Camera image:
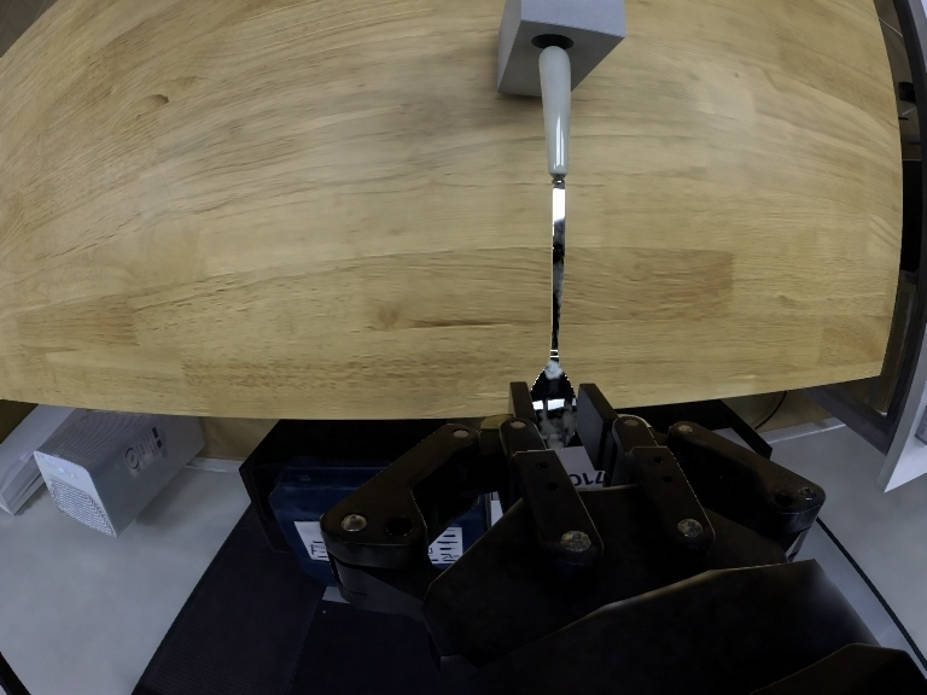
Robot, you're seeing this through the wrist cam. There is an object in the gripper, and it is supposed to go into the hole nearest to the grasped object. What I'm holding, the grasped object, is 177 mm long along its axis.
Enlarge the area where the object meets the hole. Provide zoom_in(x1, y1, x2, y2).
zoom_in(460, 0, 630, 170)
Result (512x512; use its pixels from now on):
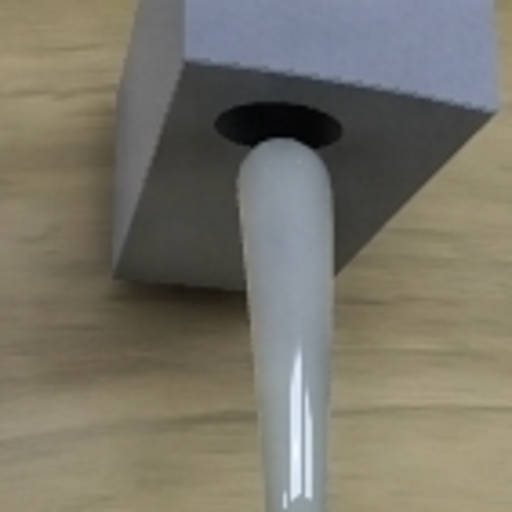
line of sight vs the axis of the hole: 64°

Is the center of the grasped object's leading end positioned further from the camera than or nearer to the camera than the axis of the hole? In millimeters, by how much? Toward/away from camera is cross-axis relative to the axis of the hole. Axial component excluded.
1.7 mm nearer

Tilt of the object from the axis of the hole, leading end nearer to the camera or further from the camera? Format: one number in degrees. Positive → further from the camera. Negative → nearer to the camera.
6
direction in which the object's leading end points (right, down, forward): [0.01, -0.98, -0.22]
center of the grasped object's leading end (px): (282, 143)

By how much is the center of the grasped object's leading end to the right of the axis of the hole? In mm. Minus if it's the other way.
0.5

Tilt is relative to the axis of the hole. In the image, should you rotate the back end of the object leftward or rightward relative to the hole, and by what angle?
Leftward, 3°
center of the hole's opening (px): (278, 127)
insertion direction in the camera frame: [0.04, -0.95, -0.32]
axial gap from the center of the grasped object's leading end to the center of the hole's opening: 3.5 mm
